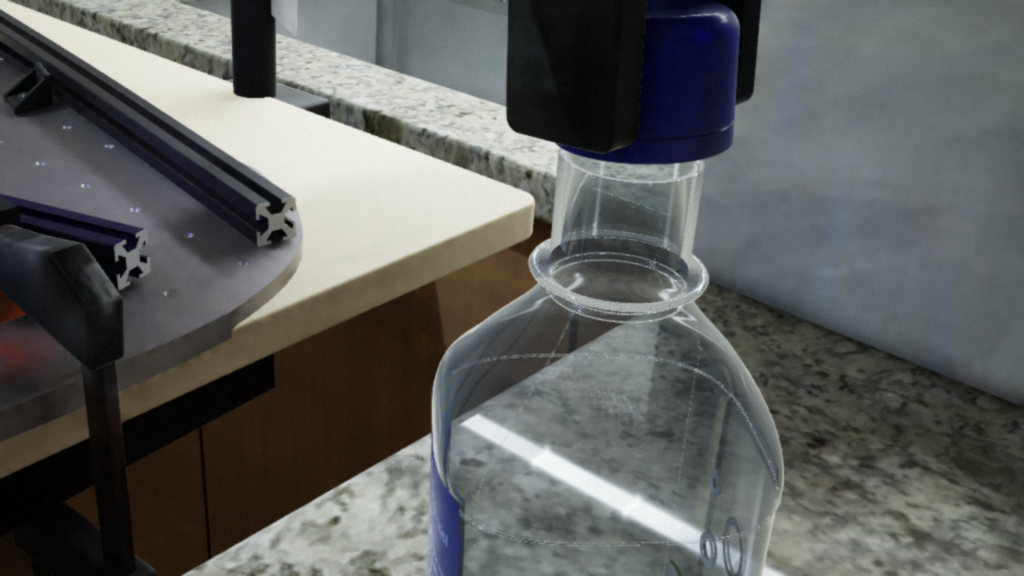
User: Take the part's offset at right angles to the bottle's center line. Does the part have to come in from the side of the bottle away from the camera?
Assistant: No

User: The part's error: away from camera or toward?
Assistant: Toward the camera.

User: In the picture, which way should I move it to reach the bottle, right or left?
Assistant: left

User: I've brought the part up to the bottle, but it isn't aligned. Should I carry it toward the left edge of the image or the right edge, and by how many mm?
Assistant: The left edge, 1.3 mm

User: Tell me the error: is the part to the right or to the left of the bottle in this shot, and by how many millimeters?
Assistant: To the right, 1.3 millimeters

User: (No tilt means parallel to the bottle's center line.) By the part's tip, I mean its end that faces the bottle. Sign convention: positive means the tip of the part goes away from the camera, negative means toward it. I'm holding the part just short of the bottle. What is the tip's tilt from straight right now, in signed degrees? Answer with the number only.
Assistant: -2

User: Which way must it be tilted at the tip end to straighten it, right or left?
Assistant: left
